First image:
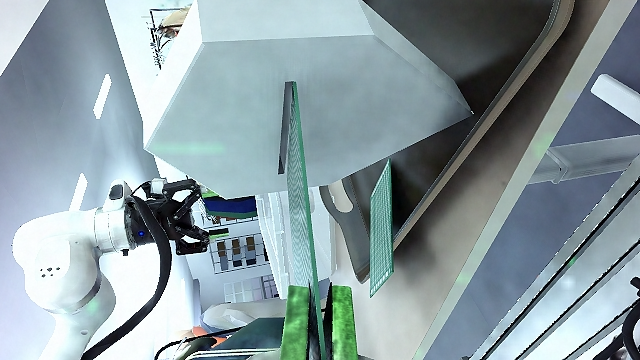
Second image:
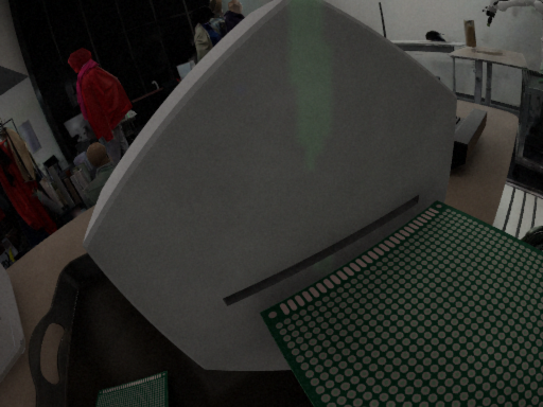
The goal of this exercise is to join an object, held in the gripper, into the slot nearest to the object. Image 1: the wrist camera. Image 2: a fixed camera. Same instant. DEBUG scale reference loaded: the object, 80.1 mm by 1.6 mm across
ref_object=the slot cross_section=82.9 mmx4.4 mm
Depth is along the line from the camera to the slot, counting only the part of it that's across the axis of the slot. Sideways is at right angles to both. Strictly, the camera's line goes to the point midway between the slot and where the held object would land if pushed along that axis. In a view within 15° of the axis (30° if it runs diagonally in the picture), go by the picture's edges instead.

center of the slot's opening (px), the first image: (284, 135)
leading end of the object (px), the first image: (290, 136)
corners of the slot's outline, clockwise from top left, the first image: (285, 81), (293, 81), (284, 173), (277, 174)
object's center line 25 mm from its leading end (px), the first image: (293, 173)
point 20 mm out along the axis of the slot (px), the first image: (291, 163)
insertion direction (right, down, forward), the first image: [-0.24, -0.84, 0.49]
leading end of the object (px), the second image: (366, 251)
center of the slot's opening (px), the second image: (338, 246)
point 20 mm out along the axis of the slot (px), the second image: (375, 284)
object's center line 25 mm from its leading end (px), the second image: (421, 293)
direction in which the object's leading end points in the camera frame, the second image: [-0.38, -0.34, 0.86]
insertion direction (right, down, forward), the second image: [-0.39, -0.46, 0.80]
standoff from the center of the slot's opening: 6.7 mm
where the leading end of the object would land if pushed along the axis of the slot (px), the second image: (354, 240)
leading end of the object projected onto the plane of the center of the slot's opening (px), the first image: (288, 127)
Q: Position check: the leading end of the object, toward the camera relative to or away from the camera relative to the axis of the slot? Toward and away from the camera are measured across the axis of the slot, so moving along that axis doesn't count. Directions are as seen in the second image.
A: away
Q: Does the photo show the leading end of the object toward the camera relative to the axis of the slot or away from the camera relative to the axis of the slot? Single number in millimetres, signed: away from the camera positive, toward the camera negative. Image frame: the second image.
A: 4.8
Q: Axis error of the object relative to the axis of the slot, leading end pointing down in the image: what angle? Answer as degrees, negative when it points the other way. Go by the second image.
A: 5
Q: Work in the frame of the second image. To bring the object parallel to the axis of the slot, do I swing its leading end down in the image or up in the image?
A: up
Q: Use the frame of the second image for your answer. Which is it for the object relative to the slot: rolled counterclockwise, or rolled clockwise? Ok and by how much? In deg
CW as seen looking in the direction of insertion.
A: 1° counterclockwise
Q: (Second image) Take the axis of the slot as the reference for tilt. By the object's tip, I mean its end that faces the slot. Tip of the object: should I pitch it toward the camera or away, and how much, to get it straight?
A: Toward, 6°
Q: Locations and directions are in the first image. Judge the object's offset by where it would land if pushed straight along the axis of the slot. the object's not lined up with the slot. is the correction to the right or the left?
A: to the left
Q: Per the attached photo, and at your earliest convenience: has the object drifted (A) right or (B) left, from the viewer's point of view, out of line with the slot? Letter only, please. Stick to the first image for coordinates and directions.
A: A
